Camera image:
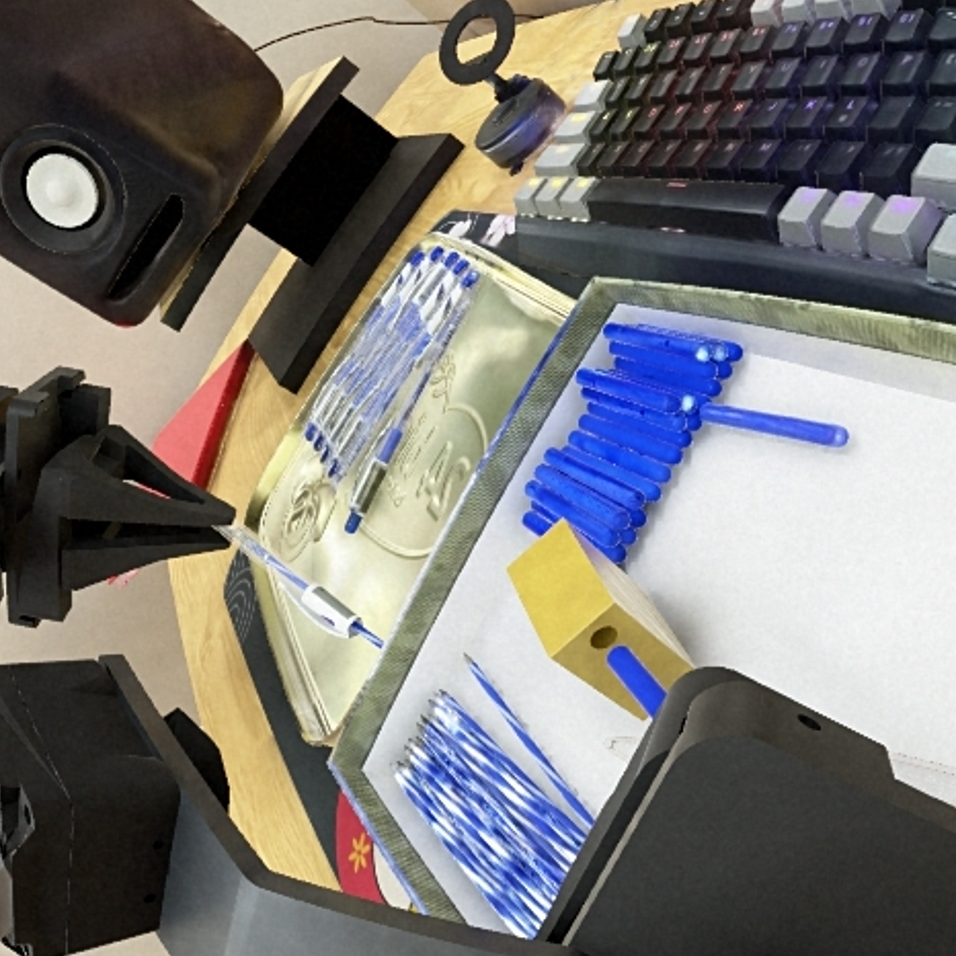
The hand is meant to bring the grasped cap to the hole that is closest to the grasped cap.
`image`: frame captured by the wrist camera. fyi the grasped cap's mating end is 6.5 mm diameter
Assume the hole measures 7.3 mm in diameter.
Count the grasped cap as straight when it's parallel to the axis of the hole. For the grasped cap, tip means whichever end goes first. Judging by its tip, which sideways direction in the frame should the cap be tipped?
Right
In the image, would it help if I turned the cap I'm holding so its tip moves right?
Yes
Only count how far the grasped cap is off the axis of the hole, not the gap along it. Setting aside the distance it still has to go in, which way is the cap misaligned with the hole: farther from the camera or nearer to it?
Farther
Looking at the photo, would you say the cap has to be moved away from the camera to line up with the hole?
No
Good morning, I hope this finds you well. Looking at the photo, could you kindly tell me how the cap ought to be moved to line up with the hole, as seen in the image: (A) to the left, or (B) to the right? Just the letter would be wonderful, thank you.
A
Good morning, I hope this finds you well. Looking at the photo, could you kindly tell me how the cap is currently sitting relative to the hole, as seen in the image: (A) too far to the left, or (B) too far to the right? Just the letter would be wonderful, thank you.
B
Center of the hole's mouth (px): x=603, y=637
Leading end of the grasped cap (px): x=618, y=656
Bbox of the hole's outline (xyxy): [590, 626, 617, 649]
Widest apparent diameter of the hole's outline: 30 px
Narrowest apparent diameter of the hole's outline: 20 px
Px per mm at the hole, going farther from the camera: 2.7
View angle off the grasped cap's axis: 45°
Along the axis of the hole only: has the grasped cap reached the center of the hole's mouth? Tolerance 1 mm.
No
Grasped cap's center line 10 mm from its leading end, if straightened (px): x=634, y=683
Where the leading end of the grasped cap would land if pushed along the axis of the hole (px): x=608, y=639
